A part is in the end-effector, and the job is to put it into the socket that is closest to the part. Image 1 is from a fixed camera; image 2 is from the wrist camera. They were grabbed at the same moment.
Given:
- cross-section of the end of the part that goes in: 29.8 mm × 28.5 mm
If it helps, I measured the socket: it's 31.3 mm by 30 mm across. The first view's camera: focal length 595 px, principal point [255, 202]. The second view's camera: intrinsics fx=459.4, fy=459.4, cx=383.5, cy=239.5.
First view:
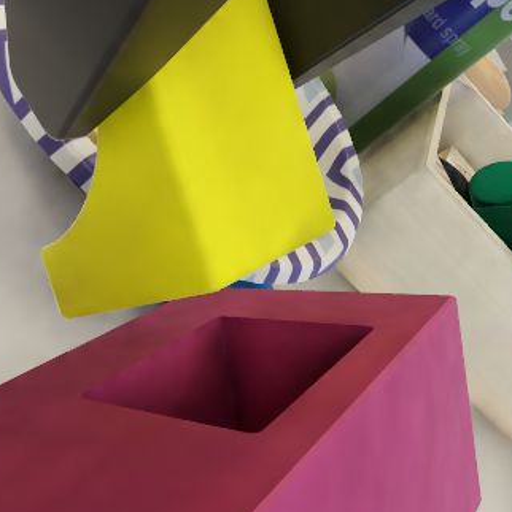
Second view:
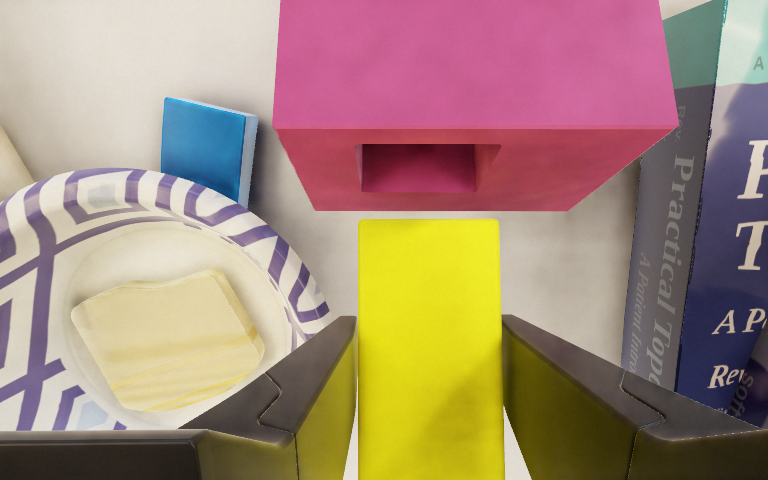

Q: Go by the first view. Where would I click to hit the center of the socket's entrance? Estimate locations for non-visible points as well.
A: [233, 360]

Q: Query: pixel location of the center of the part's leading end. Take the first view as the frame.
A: [206, 273]

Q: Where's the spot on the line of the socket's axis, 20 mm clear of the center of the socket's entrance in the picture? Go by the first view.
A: [209, 222]

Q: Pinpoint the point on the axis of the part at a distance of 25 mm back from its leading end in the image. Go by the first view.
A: [151, 102]

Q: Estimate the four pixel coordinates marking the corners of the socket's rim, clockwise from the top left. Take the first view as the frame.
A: [76, 397], [219, 315], [376, 326], [257, 435]

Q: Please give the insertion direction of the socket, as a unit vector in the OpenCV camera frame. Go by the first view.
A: [0.16, 0.98, 0.13]

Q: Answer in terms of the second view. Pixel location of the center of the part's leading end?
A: [424, 224]

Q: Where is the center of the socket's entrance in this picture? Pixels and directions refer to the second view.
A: [422, 171]

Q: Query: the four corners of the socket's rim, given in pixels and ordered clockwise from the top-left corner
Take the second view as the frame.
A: [353, 143], [503, 144], [475, 192], [361, 192]

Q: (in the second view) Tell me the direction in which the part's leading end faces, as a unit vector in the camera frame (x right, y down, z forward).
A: [0.00, -1.00, 0.07]

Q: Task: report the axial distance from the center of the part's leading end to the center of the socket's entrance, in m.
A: 0.0128 m

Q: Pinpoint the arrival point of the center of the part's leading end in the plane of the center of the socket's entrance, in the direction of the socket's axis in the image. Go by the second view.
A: [423, 174]

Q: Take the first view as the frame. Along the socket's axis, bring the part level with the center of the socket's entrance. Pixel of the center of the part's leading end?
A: [221, 359]

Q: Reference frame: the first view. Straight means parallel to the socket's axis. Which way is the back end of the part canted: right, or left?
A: It's canted left.

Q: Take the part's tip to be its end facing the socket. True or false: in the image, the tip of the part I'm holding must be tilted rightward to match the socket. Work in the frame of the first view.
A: False

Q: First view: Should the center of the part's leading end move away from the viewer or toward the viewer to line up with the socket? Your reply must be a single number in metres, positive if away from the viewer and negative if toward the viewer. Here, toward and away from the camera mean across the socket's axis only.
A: -0.0010

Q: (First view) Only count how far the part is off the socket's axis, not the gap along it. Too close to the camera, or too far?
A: Too far.

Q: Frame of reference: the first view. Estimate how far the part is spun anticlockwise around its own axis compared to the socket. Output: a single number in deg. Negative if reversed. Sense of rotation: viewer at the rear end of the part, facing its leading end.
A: 1

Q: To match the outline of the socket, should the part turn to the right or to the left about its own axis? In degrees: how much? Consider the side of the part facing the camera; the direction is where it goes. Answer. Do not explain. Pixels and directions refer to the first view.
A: Left, 1°

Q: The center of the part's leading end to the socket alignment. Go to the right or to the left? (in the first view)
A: Right

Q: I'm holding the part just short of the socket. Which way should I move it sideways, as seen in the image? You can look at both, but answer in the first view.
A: Right.

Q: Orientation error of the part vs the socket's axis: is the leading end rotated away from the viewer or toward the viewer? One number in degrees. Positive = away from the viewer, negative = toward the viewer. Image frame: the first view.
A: -6

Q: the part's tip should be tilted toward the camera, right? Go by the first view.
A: no

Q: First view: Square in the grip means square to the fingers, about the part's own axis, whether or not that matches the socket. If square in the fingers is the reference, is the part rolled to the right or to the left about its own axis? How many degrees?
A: Right, 1°
